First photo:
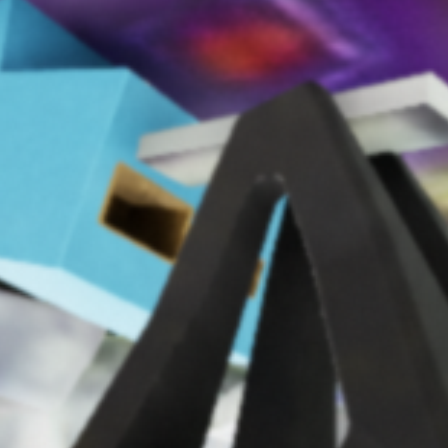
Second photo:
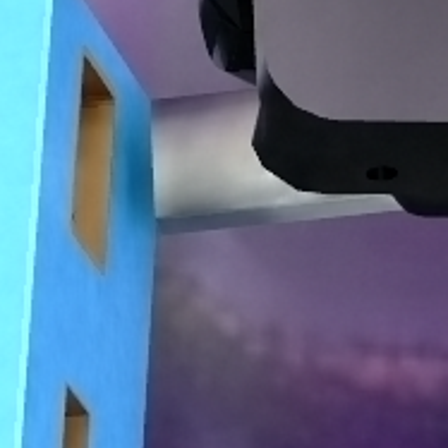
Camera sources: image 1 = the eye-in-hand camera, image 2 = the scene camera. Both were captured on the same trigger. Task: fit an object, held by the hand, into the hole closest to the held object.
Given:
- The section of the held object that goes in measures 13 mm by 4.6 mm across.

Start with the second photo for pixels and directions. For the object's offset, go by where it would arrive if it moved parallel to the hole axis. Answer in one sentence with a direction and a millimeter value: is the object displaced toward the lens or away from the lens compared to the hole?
It is displaced 9.1 mm away from the lens.

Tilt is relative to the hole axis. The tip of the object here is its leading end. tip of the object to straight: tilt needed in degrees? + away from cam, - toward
+9.4°

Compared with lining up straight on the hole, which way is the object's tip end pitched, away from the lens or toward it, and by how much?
Toward the lens, 9.4°

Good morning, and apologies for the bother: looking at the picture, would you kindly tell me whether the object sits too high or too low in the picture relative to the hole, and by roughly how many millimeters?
Too low, by 1.2 mm

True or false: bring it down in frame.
False

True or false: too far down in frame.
True
